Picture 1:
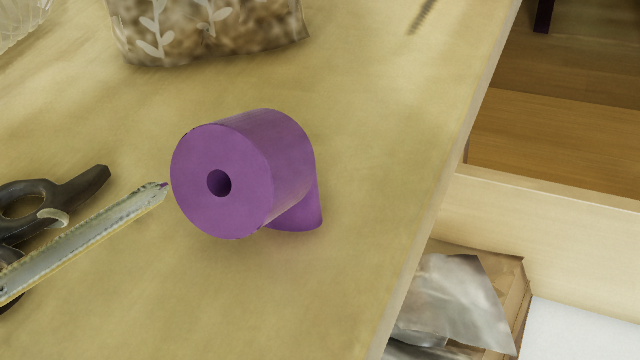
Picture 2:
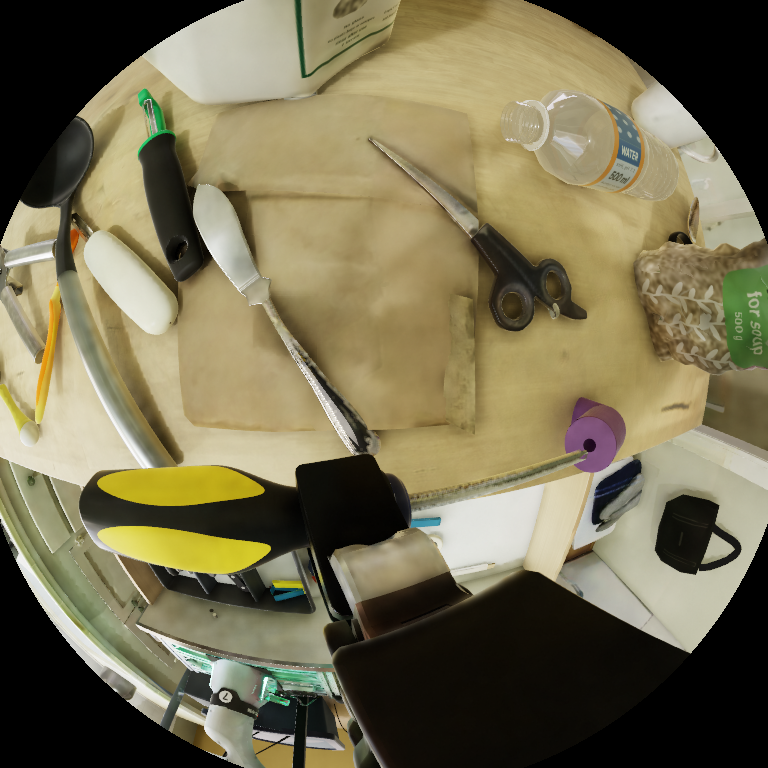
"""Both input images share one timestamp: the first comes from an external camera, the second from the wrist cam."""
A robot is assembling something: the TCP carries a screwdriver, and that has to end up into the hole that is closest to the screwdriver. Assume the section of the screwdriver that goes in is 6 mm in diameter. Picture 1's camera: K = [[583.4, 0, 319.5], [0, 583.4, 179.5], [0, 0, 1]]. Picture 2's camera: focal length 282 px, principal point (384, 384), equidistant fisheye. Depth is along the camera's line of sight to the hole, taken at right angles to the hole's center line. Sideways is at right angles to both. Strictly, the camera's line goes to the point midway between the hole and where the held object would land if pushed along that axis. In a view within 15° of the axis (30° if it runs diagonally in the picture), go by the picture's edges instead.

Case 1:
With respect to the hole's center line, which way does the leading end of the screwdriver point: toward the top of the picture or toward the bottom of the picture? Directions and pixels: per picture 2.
Down
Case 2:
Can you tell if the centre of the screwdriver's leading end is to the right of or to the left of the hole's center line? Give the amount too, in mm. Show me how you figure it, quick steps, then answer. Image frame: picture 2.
Leading end at (586, 452), hole at (589, 445)
Gap along the axis ≈ 19.5 mm
Pushed straight in, it lands at (596, 441)
Its miss has a component of 5.8 px right
Scale that way ≈ 1.59 px/mm
Offset = 5.8 / 1.59 = 3.6 mm
Answer: 3.6 mm right
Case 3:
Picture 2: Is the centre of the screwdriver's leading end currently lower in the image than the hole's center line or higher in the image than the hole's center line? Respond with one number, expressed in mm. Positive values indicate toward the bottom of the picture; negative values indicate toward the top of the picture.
-4.0
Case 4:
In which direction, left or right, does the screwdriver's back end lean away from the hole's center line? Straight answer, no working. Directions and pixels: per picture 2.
Left
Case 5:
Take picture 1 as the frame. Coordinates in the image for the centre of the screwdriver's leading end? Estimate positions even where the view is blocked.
(165, 185)
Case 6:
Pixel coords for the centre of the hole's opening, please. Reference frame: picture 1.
(218, 183)
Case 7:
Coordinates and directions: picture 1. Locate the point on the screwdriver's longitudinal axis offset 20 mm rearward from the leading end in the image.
(105, 223)
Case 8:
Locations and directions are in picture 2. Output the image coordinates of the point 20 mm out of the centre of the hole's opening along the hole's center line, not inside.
(578, 457)
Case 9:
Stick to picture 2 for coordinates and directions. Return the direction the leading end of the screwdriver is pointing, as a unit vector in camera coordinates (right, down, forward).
[0.94, -0.01, 0.34]
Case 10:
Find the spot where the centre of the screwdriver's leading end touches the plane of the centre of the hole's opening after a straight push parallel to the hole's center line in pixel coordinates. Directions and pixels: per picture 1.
(208, 167)
